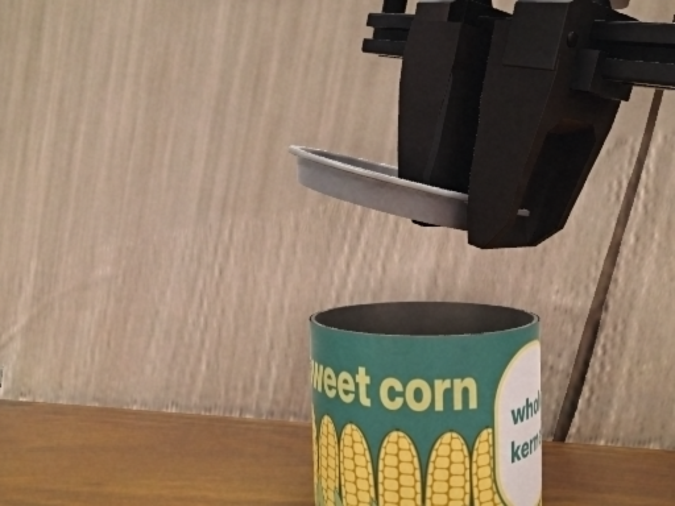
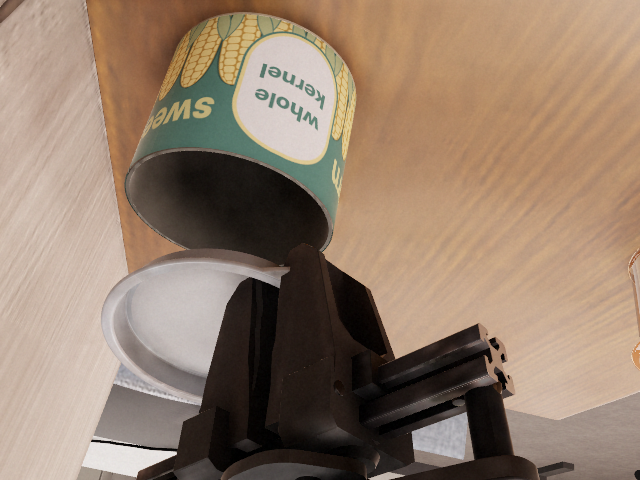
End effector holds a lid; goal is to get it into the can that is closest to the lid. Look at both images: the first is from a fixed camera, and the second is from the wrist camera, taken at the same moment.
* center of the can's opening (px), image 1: (421, 317)
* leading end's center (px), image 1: (400, 205)
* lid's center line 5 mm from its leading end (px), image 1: (405, 187)
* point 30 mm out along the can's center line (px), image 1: (419, 212)
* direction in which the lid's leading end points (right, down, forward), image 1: [-0.24, 0.96, 0.18]
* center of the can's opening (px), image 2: (229, 215)
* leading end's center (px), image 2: (226, 320)
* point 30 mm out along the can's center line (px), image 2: (204, 303)
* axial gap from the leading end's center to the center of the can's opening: 32 mm
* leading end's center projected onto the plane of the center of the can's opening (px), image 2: (251, 226)
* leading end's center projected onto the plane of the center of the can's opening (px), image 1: (403, 320)
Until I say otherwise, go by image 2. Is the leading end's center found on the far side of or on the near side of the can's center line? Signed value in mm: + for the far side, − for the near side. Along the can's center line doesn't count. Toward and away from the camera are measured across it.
4
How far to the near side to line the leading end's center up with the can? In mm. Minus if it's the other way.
4
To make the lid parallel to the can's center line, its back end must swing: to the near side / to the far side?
far side
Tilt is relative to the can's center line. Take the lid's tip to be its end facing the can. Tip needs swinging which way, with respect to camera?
Toward the camera.
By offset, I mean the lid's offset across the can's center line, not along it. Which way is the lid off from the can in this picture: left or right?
right
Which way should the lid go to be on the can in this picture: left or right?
left
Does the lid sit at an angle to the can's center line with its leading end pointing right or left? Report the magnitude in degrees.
left, 1°
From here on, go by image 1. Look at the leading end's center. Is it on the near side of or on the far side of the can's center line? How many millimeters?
near side, 6 mm
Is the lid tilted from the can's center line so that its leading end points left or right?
left
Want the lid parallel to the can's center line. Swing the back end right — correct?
no
